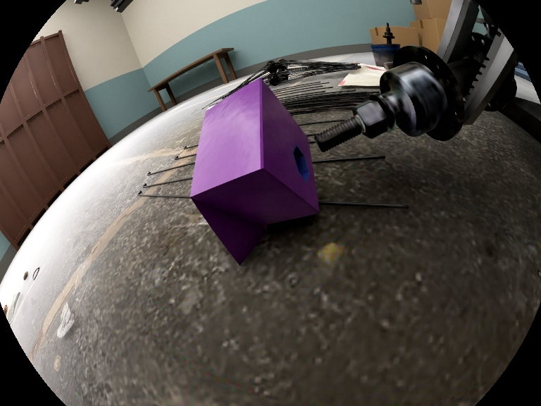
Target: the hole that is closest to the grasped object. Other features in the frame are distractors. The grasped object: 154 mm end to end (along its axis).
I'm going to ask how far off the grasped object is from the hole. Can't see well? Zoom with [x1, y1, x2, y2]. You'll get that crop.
[240, 0, 470, 230]
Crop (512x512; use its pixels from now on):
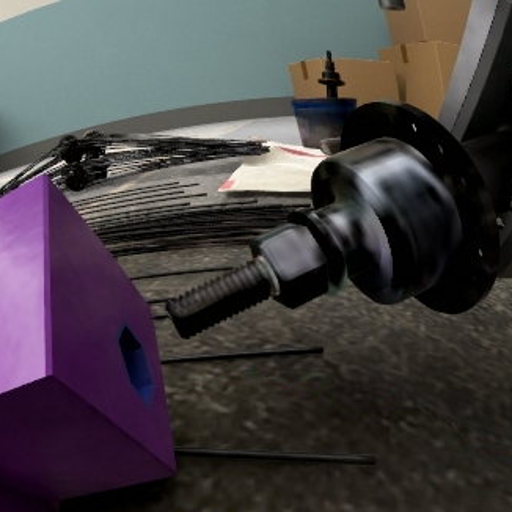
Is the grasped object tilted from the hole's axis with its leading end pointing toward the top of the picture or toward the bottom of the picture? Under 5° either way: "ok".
Down
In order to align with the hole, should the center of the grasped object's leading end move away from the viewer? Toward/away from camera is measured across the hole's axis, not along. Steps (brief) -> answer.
Leading end at [173, 322], hole at [137, 363]
Gap along the axis ≈ 9.2 mm
Pushed straight in, it lands at [125, 339]
Its miss has a component of 3.1 px toward the viewer
Scale that way ≈ 1.61 px/mm
Offset = 3.1 / 1.61 = 1.9 mm
So: Yes
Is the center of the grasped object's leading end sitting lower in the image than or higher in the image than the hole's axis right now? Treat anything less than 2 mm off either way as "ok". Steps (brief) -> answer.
Leading end at [173, 322], hole at [137, 363]
Gap along the axis ≈ 9.2 mm
Pushed straight in, it lands at [125, 339]
Its miss has a component of 27.1 px toward the top of the picture
Scale that way ≈ 5.57 px/mm
Offset = 27.1 / 5.57 = 4.9 mm
So: Higher
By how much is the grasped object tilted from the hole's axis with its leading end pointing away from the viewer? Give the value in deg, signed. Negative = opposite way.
-13
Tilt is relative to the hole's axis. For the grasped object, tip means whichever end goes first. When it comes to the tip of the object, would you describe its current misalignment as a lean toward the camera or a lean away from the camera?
Toward
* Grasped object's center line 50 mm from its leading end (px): [398, 214]
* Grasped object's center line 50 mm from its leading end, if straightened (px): [442, 245]
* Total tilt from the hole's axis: 16°
